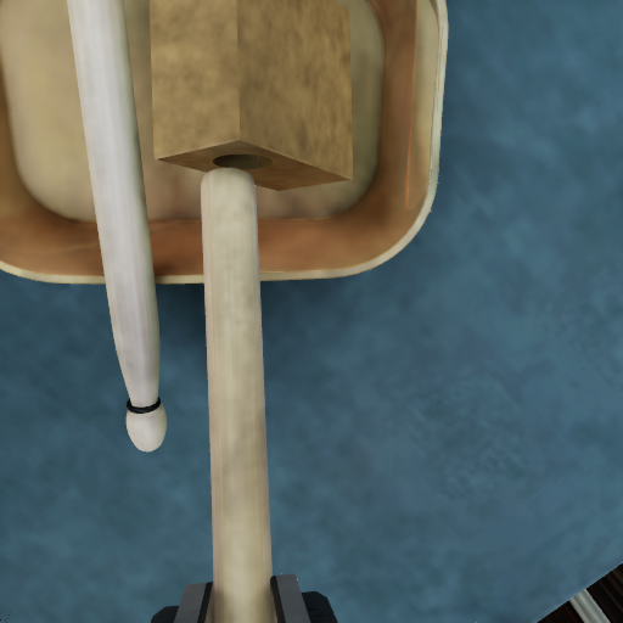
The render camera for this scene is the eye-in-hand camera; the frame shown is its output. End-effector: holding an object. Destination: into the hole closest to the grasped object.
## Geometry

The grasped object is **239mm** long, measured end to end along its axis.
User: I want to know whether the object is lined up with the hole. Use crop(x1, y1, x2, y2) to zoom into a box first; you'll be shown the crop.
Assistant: crop(120, 90, 360, 330)
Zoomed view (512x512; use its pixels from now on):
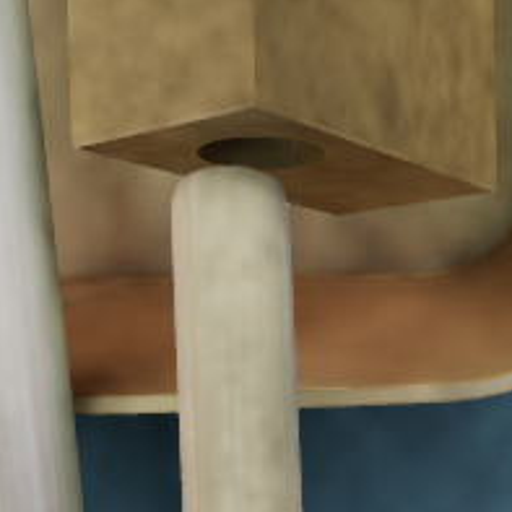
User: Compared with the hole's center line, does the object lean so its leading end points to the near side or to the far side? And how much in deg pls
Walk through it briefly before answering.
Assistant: If it were straight, the object would be seen about 77° from end-on
It's seen about 66° from end-on
Its back end leans 77 - 66 = 11° to the near side, so its leading end points to the far side
Answer: far side, 11°
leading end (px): (229, 178)
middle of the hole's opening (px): (262, 154)
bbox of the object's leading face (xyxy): [176, 156, 280, 199]
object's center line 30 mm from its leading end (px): (235, 396)
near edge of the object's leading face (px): (227, 156)
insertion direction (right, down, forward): [-0.02, -1.00, -0.03]
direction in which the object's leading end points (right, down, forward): [-0.05, -0.99, 0.16]
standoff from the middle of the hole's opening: 3.4 mm
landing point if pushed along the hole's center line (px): (228, 153)
